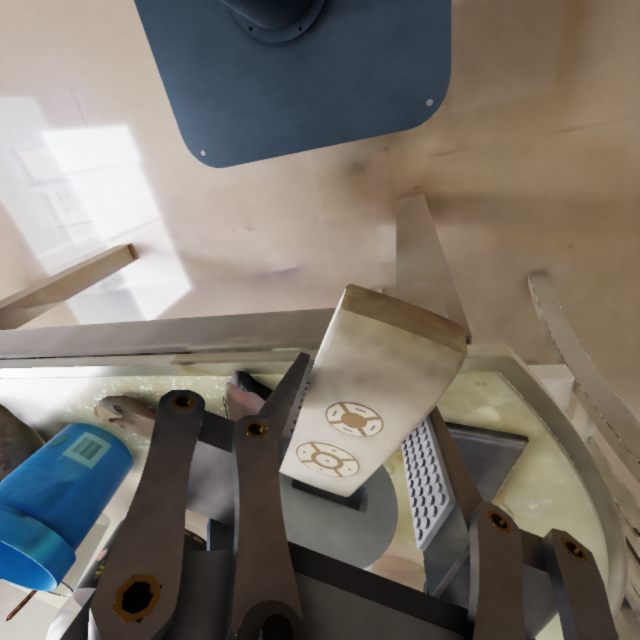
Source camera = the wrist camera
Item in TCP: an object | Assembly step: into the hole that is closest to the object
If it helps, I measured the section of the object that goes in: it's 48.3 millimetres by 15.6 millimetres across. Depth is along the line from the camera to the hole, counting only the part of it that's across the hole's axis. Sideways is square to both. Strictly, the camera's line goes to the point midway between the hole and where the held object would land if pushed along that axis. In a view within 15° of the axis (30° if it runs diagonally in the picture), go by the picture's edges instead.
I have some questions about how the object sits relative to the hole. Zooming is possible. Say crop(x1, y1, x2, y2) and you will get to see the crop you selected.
crop(130, 260, 510, 640)
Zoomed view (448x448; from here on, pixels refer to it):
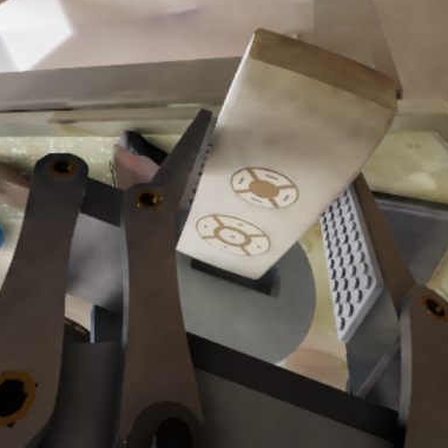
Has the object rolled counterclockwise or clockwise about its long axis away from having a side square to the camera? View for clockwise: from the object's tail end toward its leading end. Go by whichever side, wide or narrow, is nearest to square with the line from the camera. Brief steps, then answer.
Across its leading end, its midline runs from [182, 240] to [249, 265]
Square to the camera, that would run from [186, 232] to [246, 275]
So it's rolled about 16° counterclockwise
Final answer: counterclockwise
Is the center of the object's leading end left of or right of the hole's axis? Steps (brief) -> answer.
Leading end at [215, 253], hole at [236, 268]
Gap along the axis ≈ 10.0 mm
Pushed straight in, it lands at [211, 263]
Its miss has a component of 25.2 px left
Scale that way ≈ 1.94 px/mm
Offset = 25.2 / 1.94 = 13.0 mm
Final answer: left
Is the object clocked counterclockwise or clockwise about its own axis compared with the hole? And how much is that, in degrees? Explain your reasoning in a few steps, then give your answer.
Across its leading end, its midline runs from [182, 240] to [249, 265]
Matched to the hole, that would run from [182, 241] to [249, 265]
So it's rolled about 1° clockwise
Final answer: 1 degree clockwise
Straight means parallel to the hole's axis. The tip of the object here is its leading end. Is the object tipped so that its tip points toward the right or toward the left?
Its tip points toward the left.
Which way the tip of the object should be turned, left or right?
It should be turned to the right.
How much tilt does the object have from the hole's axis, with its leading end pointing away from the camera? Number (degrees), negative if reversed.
6
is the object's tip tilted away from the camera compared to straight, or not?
yes
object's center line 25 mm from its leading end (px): [228, 231]
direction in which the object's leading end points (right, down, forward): [-0.26, 0.71, 0.65]
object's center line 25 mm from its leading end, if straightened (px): [228, 225]
